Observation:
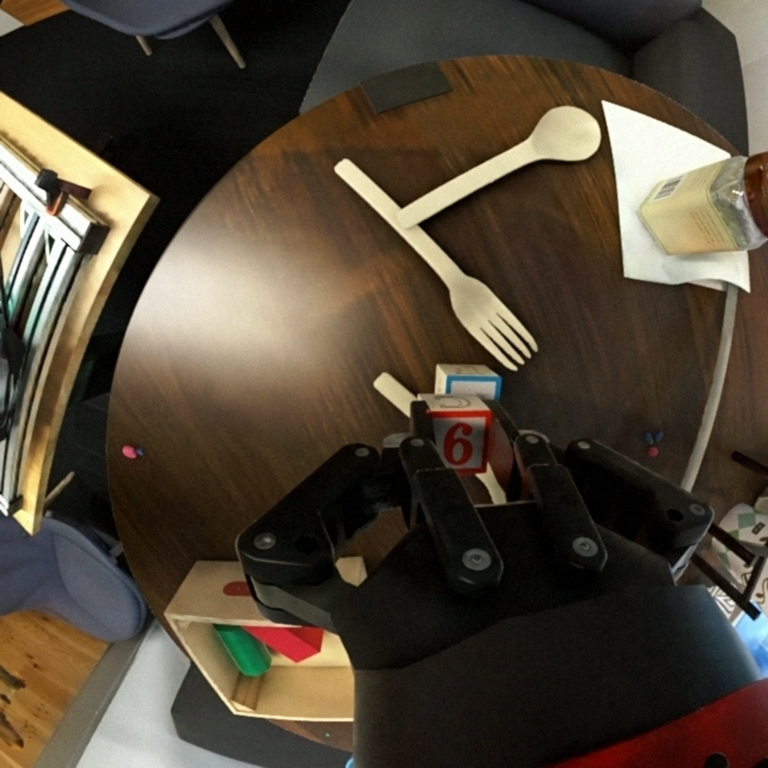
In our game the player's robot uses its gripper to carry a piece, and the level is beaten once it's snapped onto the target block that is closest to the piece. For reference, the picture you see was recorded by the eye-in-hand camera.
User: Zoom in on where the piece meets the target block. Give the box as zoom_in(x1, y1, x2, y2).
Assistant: zoom_in(350, 280, 530, 460)
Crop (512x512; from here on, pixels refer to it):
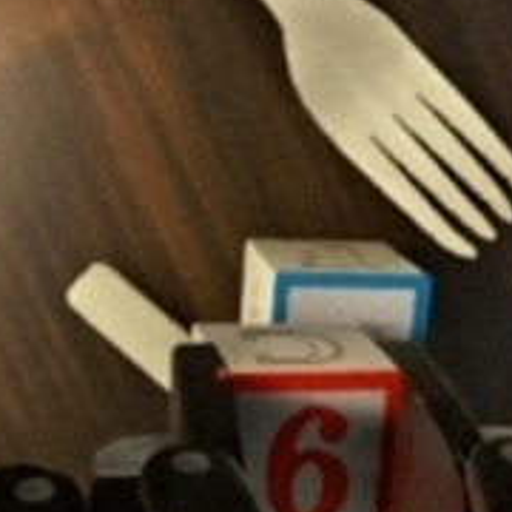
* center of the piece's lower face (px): (271, 403)
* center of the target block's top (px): (346, 351)
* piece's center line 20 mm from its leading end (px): (290, 443)
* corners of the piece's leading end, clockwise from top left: (192, 322), (355, 322), (344, 479), (188, 482)
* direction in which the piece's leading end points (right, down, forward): [0.00, -0.22, 0.98]
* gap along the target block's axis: 0.17 cm
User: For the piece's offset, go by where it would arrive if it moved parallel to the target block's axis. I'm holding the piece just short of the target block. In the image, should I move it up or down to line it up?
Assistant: up
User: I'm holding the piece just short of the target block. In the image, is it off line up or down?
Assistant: down
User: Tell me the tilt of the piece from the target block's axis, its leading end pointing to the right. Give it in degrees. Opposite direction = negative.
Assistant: 0
